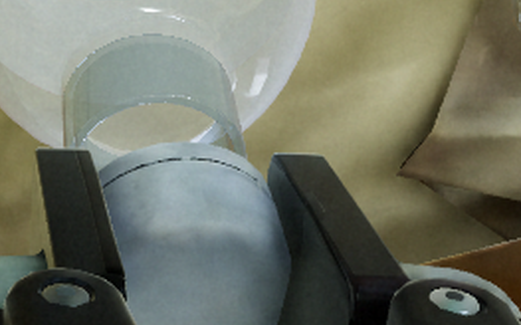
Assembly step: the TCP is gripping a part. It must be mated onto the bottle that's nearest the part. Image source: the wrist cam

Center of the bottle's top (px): (155, 168)
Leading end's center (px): (170, 217)
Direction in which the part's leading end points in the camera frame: [-0.03, -0.58, 0.81]
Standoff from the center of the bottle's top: 1.61 cm
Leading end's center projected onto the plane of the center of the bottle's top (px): (160, 143)
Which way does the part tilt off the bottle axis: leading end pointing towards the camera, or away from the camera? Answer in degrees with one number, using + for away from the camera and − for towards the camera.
-2
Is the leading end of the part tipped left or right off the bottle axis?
Left
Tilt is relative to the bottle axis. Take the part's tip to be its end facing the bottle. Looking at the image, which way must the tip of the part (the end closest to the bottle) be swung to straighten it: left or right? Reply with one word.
right
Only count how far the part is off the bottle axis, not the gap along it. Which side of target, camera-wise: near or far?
Near.
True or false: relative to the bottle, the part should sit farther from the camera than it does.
True
